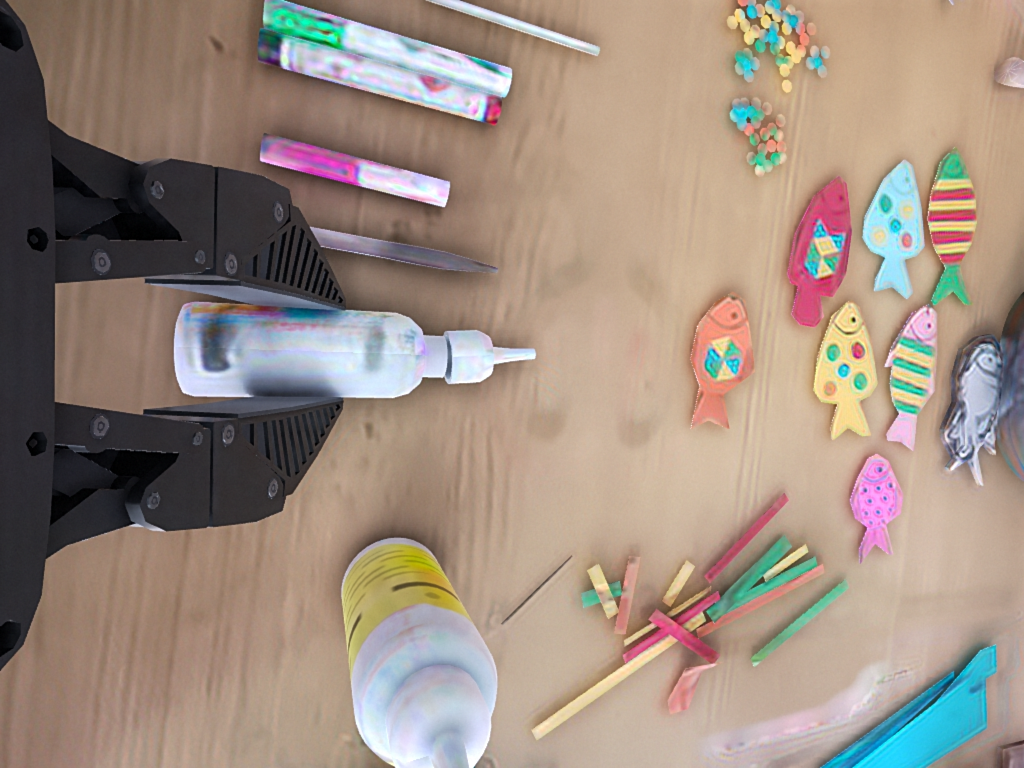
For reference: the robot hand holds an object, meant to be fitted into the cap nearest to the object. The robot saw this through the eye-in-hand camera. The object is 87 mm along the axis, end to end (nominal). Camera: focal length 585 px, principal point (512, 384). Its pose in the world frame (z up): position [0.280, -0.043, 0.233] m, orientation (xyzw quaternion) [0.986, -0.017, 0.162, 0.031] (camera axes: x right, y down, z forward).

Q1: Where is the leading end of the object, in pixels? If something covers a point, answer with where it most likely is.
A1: (442, 356)

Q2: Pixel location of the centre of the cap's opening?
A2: (447, 357)

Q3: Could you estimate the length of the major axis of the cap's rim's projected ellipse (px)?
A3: 45 px

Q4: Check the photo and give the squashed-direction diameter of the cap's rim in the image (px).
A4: 9 px

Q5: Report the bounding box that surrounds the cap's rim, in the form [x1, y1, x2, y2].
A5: [442, 335, 452, 379]

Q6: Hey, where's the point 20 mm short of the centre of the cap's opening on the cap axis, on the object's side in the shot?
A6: (393, 359)

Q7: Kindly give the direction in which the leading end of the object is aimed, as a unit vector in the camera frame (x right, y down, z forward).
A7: [0.94, 0.01, 0.34]

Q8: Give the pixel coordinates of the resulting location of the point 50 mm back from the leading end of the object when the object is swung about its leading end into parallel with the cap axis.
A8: (301, 362)

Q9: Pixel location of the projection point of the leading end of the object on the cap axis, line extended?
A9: (442, 357)

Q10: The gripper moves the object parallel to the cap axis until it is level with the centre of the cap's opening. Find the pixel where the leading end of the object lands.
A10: (447, 356)

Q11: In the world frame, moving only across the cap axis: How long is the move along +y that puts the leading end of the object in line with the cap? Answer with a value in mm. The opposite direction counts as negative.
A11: 0

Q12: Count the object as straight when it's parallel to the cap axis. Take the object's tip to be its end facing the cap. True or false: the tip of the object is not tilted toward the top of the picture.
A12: True

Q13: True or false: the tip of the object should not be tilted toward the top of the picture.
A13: False

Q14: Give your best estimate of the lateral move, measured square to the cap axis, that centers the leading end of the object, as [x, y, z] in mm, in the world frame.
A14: [0.0, -0.3, 0.1]

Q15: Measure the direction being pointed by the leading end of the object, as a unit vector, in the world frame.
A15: [1.00, -0.06, -0.02]

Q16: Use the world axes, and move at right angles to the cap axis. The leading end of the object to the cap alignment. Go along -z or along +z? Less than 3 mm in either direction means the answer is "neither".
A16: neither

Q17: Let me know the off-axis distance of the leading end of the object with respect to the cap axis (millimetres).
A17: 0 mm
